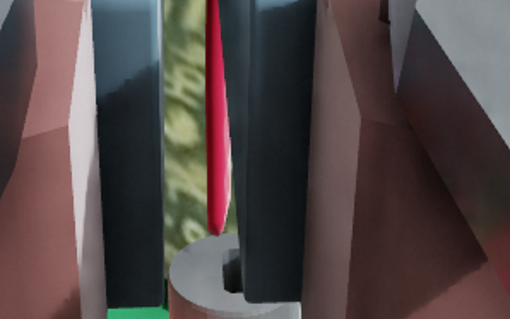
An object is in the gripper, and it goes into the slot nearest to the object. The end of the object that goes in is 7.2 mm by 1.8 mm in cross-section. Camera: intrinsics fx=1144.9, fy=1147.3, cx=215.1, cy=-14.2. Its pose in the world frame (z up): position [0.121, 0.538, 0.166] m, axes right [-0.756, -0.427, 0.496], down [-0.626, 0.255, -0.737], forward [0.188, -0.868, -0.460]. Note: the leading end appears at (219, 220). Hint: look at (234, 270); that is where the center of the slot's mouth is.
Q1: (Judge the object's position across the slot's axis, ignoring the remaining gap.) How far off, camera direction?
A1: 4.6 mm too far from the camera.
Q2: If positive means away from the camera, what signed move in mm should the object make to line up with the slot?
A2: -4.6 mm
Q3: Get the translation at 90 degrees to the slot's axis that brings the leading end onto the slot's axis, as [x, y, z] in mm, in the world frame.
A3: [-3.1, 3.4, 1.6]
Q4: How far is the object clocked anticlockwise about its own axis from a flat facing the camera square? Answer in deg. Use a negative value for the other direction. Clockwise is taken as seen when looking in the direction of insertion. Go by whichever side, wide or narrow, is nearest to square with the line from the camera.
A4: -10
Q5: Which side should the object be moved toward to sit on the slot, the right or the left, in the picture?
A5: right
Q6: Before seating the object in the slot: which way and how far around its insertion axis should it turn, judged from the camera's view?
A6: counterclockwise 12°
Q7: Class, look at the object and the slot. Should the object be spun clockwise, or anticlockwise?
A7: anticlockwise
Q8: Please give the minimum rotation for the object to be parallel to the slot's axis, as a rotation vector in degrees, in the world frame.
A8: [3, 2, -2]
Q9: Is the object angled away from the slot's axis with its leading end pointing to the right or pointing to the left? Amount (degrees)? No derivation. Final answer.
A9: 1° left
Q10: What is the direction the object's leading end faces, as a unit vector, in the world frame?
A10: [-0.48, -0.15, -0.86]
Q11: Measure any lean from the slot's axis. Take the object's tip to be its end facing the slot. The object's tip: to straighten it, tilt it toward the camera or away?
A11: Toward, by 4°.
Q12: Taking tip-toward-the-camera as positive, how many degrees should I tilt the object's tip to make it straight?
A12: 4 degrees
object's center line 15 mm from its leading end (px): (219, 106)
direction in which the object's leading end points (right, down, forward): [0.00, 0.90, 0.44]
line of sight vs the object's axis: 53°
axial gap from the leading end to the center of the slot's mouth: 3.3 mm
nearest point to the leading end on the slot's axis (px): (234, 244)
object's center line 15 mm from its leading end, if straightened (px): (217, 100)
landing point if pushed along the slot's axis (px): (219, 246)
